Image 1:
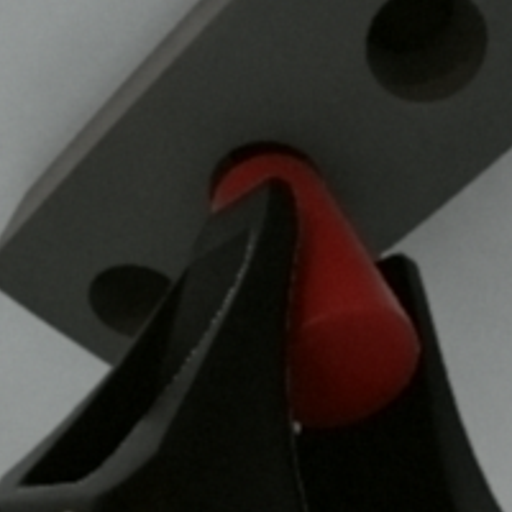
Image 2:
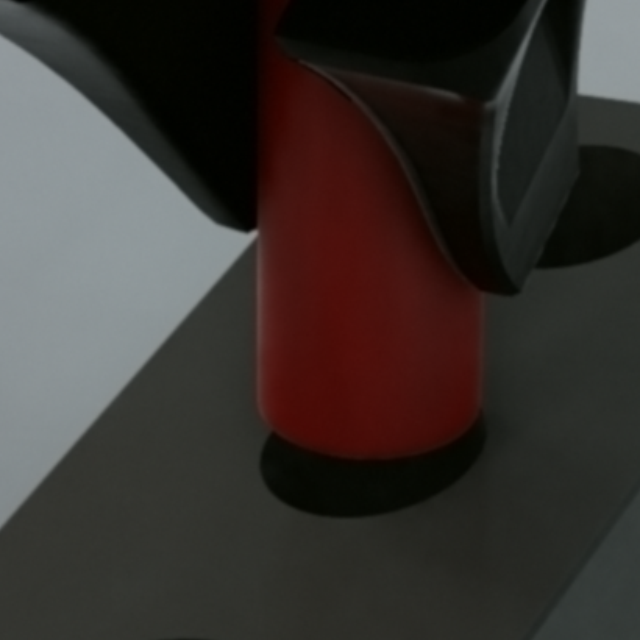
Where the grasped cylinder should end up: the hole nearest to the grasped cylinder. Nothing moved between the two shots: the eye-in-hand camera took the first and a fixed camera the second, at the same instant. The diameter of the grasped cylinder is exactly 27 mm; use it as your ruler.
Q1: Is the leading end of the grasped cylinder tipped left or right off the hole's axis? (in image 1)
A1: Left
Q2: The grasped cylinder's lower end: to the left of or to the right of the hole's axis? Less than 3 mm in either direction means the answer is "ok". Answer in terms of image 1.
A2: ok
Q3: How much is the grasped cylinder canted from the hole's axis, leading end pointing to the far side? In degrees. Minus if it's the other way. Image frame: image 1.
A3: 5.4
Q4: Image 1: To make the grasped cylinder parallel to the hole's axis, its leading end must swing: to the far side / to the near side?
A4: Near side
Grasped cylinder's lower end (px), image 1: (268, 204)
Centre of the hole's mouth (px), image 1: (266, 191)
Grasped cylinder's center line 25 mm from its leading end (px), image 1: (293, 261)
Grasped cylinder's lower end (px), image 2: (369, 409)
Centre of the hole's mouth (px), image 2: (373, 445)
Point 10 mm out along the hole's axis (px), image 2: (357, 380)
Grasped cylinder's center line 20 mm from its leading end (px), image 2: (371, 261)
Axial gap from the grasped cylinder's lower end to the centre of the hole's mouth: 5.5 mm
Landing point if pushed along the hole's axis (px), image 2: (377, 445)
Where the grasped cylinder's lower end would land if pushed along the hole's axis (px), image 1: (268, 192)
